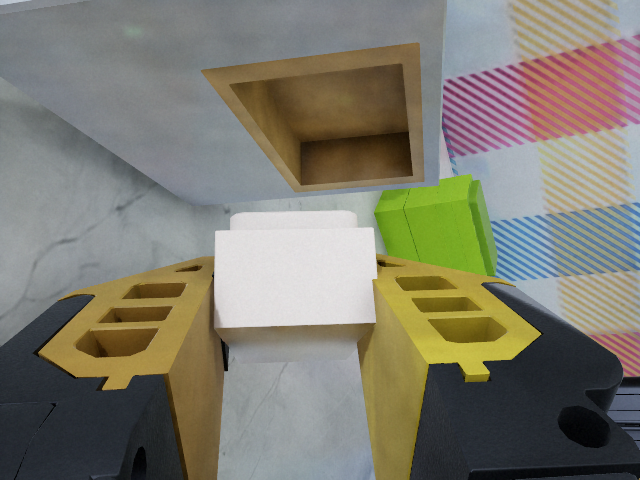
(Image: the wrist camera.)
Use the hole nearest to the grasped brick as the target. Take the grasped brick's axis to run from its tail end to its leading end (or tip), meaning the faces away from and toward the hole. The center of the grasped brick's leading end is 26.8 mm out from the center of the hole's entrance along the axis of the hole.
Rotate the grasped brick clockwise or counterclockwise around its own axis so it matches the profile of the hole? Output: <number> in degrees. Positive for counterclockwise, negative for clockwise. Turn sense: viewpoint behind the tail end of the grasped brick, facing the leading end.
14

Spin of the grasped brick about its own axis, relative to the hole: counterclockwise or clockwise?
clockwise

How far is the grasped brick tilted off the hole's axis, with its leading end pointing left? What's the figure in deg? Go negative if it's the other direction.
1

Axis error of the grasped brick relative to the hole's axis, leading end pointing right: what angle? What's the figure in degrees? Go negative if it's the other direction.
-1

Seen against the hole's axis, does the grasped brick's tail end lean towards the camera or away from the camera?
towards

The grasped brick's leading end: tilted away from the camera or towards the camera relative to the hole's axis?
away

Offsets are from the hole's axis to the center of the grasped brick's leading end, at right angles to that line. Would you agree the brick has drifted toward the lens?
No

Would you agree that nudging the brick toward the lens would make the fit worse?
No

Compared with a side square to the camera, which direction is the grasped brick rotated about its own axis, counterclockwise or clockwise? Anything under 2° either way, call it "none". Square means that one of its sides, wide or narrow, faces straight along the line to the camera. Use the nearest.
none

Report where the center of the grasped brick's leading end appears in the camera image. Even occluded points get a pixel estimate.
[292, 252]

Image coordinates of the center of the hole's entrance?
[339, 139]

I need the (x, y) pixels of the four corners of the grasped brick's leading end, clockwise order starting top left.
[228, 211], [358, 209], [335, 278], [246, 281]

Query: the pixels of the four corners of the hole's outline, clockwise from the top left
[228, 84], [402, 63], [413, 176], [300, 185]

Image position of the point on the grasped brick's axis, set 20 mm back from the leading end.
[294, 330]

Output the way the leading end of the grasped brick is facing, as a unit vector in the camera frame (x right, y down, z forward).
[-0.04, -0.95, 0.31]

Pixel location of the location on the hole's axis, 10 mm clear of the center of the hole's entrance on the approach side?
[340, 177]

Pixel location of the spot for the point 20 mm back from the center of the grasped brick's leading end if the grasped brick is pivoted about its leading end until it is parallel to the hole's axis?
[293, 331]

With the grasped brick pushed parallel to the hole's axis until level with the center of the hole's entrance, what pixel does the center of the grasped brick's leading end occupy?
[290, 152]

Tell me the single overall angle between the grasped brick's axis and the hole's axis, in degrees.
5°
